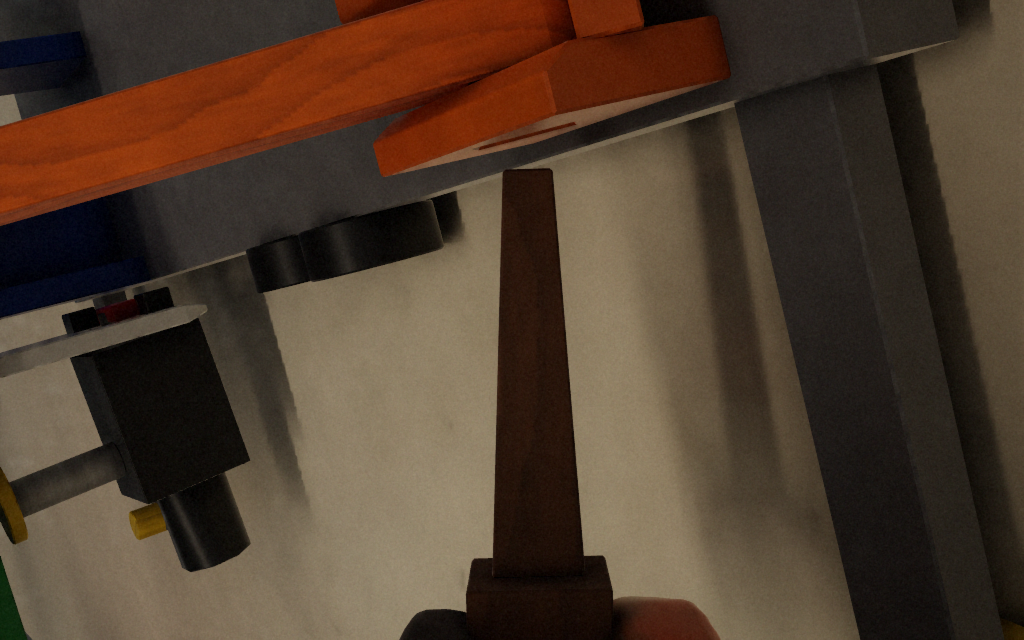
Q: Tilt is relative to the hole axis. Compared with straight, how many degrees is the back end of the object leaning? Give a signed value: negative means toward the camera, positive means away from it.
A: -2°

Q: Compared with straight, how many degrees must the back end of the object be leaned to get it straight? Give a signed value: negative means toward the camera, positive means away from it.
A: +2°

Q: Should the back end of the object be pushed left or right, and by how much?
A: Right, 14°
